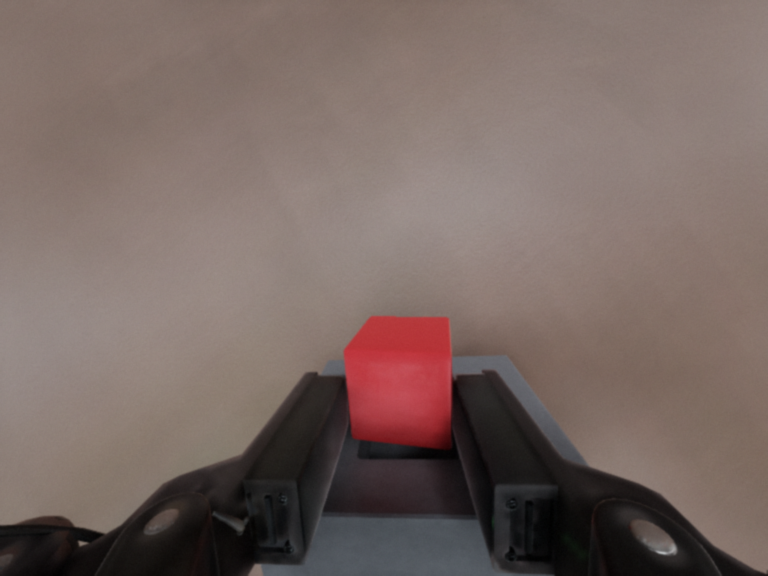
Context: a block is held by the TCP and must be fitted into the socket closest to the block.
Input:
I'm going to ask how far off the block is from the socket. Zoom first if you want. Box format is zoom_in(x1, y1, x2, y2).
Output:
zoom_in(310, 260, 530, 480)
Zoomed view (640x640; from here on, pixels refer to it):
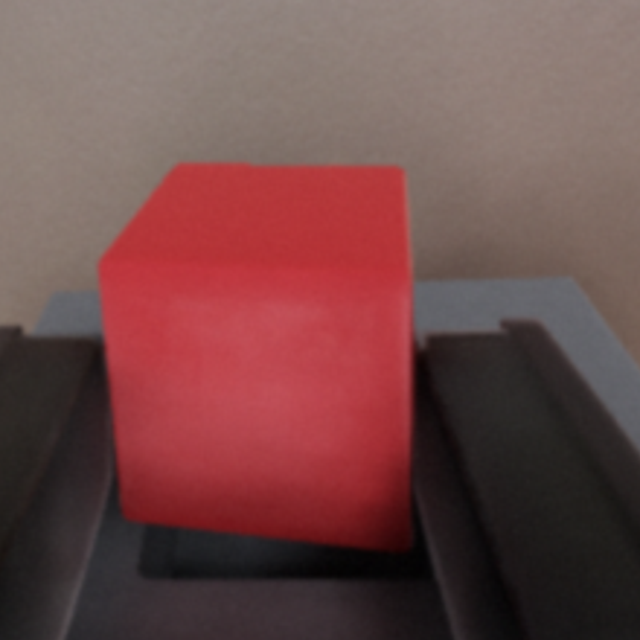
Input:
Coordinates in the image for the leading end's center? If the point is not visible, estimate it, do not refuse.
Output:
(280, 443)
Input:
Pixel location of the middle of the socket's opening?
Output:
(295, 459)
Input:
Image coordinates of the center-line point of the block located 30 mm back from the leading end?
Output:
(270, 240)
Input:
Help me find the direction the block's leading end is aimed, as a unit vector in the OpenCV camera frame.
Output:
[0.06, 0.98, 0.21]
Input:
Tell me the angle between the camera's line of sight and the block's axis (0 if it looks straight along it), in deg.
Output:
53 deg
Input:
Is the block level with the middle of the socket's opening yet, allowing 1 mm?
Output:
yes
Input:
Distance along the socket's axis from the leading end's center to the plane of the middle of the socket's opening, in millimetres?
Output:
1 mm
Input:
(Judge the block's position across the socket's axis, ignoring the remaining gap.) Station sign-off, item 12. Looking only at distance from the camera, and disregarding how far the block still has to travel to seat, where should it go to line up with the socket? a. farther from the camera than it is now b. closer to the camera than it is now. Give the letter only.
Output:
b
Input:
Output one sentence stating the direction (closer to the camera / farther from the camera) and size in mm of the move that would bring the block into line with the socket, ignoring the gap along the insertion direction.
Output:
Move it 2 mm closer to the camera.
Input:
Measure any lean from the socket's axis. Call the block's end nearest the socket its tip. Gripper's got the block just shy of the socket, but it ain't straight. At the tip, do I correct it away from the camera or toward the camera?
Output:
Away
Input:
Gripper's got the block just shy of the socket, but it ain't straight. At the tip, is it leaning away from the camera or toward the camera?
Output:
Toward
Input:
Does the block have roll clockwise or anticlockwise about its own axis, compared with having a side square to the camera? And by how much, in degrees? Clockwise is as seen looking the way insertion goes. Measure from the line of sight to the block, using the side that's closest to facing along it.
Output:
clockwise, 9 deg
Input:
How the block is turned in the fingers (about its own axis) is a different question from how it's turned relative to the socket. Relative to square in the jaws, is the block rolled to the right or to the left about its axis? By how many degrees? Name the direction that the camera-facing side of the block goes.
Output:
left, 8 deg
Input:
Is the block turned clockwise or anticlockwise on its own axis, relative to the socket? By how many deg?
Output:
clockwise, 8 deg
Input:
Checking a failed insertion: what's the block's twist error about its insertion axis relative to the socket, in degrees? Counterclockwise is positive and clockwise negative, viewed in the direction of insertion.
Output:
-8°
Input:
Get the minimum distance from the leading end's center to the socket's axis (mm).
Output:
3 mm
